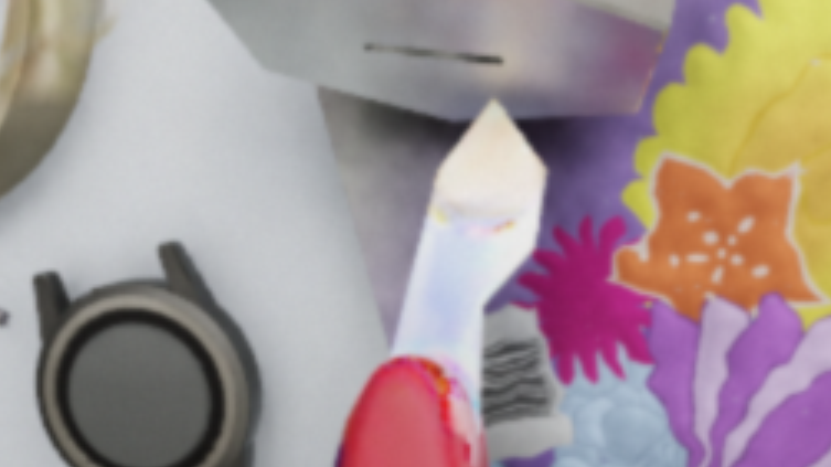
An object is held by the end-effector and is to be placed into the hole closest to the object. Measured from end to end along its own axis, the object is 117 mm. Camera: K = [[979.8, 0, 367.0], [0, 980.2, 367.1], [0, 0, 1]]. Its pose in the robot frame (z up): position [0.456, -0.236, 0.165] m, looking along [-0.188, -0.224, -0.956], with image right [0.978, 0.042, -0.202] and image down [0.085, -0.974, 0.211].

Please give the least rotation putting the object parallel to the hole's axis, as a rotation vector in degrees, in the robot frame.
[-1, -1, -4]
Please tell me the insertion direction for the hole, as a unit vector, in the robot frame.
[0.08, 0.97, -0.24]
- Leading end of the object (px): (495, 99)
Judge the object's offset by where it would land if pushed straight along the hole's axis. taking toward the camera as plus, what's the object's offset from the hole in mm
-9.2 mm
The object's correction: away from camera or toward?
Toward the camera.
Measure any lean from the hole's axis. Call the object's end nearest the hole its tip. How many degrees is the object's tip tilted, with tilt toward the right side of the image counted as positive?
-4°
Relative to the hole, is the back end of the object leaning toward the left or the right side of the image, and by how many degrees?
Toward the right side, 4 degrees
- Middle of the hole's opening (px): (432, 53)
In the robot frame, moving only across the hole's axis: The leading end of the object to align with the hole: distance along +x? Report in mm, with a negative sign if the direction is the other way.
-6.5
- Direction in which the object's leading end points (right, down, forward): [0.09, -1.00, -0.01]
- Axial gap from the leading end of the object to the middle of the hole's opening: 1.2 mm
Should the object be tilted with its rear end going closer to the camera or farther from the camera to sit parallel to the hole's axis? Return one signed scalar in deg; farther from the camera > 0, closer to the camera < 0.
-1
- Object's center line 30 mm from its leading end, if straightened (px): (453, 349)
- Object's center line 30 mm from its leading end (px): (472, 351)
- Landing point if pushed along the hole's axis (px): (496, 89)
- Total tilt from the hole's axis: 4°
